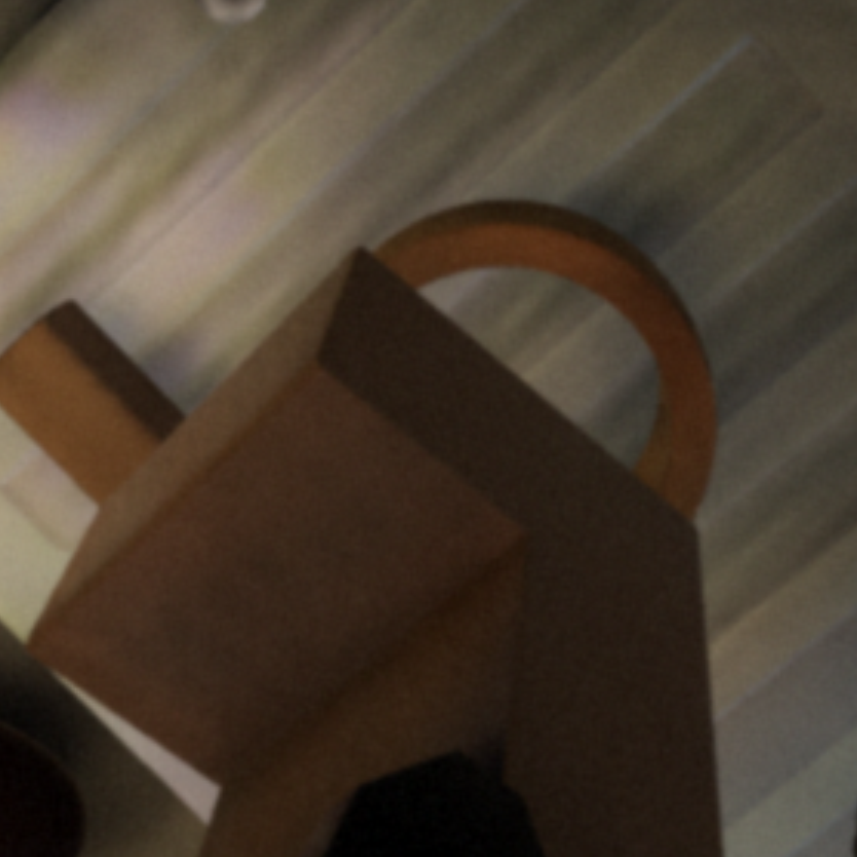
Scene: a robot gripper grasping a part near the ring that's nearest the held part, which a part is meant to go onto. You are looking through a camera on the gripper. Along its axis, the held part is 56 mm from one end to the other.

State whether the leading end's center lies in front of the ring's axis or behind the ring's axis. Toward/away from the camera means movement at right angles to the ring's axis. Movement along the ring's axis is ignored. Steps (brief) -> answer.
Leading end at [394, 514], ring at [504, 431]
Gap along the axis ≈ 38.4 mm
Pushed straight on, it lands at [434, 366]
Its miss has a component of 52.4 px toward the viewer
Scale that way ≈ 10.28 px/mm
Offset = 52.4 / 10.28 = 5.1 mm
Final answer: in front
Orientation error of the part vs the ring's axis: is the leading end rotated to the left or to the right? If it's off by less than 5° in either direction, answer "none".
none
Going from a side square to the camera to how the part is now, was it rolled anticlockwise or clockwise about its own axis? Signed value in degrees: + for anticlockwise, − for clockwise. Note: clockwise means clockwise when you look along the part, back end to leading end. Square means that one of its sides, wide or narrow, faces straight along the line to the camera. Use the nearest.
-30
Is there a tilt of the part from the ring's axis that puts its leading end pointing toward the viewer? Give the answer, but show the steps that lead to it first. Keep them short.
If it were straight, the part would be seen about 22° from end-on
It's seen about 37° from end-on
Its back end leans 37 - 22 = 15° away from the viewer, so its leading end points toward the viewer
Final answer: yes
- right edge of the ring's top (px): [715, 466]
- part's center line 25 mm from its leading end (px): [325, 801]
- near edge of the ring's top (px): [539, 222]
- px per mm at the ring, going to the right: 10.7
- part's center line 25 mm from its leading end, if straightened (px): [345, 695]
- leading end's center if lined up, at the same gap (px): [491, 603]
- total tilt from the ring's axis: 15°
